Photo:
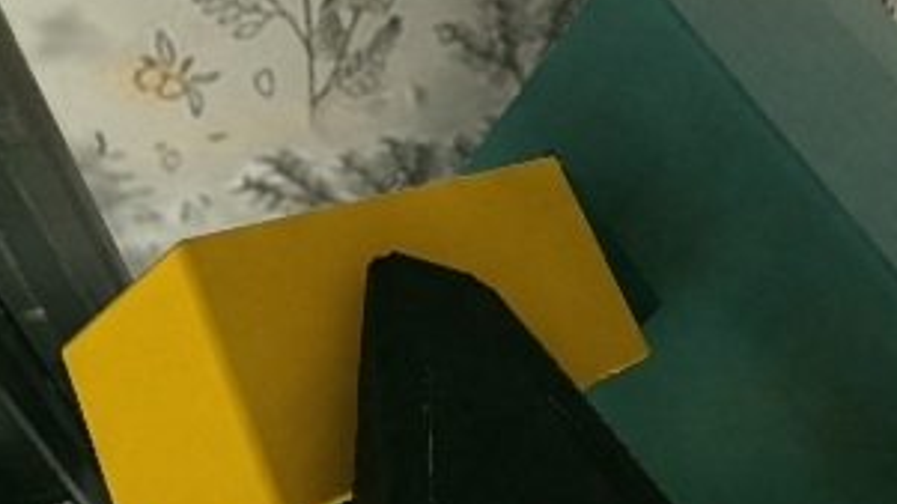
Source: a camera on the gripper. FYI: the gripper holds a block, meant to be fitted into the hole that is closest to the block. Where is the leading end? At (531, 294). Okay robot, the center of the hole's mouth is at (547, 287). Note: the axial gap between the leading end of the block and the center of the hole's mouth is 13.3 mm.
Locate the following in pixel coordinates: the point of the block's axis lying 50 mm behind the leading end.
(158, 425)
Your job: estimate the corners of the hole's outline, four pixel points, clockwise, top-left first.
(550, 146), (663, 304), (544, 427), (450, 273)
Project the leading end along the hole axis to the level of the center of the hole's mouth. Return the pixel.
(602, 278)
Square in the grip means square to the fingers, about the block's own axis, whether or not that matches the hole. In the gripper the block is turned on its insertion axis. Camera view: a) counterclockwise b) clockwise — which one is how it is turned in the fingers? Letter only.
b
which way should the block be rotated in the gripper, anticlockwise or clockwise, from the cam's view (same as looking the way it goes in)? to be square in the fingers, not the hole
anticlockwise
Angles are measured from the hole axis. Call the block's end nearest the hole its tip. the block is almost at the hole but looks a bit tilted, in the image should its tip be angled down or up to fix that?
its tip should be angled down.
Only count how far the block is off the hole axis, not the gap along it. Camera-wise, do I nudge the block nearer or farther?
farther
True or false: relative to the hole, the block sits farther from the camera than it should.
False
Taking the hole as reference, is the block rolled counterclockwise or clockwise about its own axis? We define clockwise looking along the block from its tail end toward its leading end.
Clockwise
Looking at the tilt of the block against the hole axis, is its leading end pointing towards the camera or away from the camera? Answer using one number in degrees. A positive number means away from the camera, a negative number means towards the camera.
+1
